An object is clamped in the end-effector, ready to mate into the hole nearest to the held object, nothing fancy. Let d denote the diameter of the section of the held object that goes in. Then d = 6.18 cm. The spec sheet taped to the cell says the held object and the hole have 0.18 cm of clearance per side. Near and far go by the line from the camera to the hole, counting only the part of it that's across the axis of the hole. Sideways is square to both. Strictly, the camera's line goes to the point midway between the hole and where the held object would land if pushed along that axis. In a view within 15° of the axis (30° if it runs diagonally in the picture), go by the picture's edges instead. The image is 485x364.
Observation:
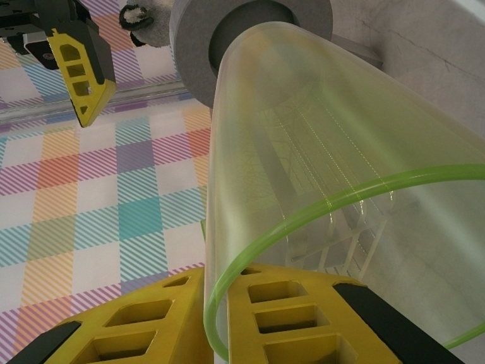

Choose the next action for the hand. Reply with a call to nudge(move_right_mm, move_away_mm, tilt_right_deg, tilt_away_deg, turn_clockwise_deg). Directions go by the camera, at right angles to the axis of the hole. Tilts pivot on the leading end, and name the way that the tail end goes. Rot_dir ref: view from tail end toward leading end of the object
nudge(-0.4, 13.1, 0, 14, 0)
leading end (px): [270, 77]
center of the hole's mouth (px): [256, 50]
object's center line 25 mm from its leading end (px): [279, 96]
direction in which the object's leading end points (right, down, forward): [-0.13, -0.64, 0.76]
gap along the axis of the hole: 47 mm
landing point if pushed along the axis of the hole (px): [248, 34]
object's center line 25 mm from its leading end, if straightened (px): [284, 105]
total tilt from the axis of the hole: 14 deg
